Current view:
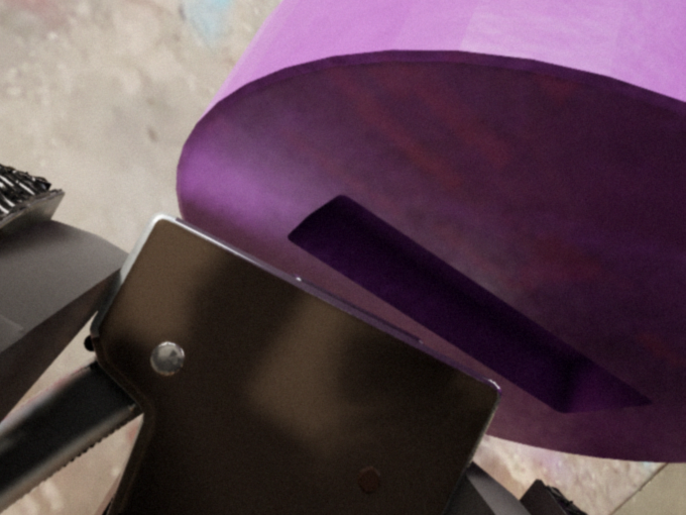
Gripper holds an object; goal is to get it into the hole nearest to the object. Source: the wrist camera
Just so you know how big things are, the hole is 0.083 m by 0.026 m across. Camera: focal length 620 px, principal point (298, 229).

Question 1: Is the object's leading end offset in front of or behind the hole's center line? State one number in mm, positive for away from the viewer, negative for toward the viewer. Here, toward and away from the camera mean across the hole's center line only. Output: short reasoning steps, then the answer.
Leading end at (328, 294), hole at (466, 318)
Gap along the axis ≈ 8.1 mm
Pushed straight in, it lands at (341, 263)
Its miss has a component of 9.2 px toward the viewer
Scale that way ≈ 2.19 px/mm
Offset = 9.2 / 2.19 = 4.2 mm
=> -4.2
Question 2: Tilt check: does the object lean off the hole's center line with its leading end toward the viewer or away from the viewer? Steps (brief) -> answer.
If it were straight, the object would be seen about 64° from end-on
It's seen about 82° from end-on
Its tail end leans 82 - 64 = 18° away from the viewer, so its leading end points toward the viewer
=> Toward
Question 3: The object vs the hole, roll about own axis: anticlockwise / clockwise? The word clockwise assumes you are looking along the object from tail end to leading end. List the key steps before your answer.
Across its leading end, its midline runs from (173, 213) to (473, 369)
Matched to the hole, that would run from (174, 211) to (464, 367)
So it's rolled about 6° anticlockwise
=> Anticlockwise
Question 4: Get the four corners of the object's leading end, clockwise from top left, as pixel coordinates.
(173, 206), (496, 373), (453, 365), (172, 220)
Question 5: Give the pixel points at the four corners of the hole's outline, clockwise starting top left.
(283, 236), (339, 191), (657, 404), (561, 414)
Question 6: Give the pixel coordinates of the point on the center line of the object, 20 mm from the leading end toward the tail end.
(287, 381)
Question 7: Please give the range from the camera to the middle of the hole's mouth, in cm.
14.0 cm
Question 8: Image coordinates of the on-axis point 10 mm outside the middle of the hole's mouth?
(454, 359)
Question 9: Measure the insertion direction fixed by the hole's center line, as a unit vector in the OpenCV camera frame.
[0.38, -0.78, 0.50]
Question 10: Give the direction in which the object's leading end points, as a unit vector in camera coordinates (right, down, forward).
[0.43, -0.88, 0.21]
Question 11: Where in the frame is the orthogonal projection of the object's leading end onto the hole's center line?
(456, 351)
